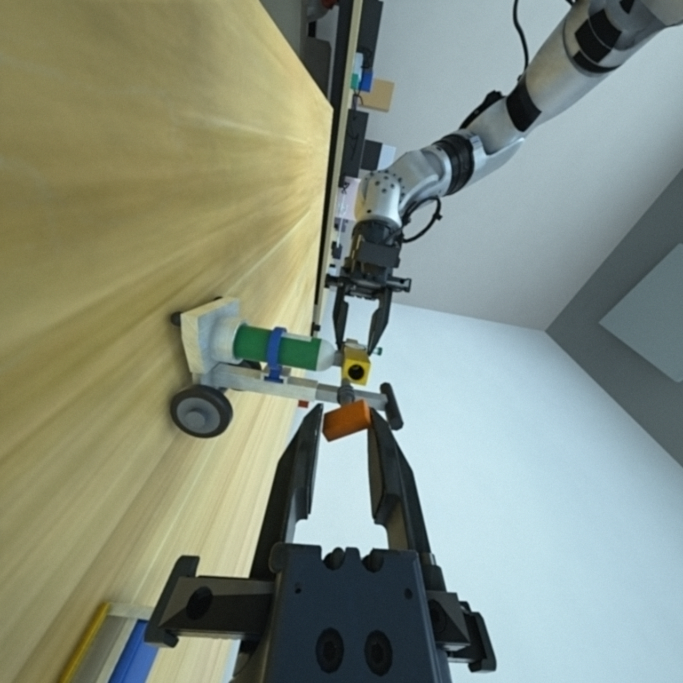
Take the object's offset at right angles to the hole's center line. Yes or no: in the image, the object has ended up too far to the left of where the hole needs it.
Yes

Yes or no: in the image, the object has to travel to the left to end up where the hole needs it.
No

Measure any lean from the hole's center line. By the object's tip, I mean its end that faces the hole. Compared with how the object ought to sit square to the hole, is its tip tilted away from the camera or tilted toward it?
Toward it
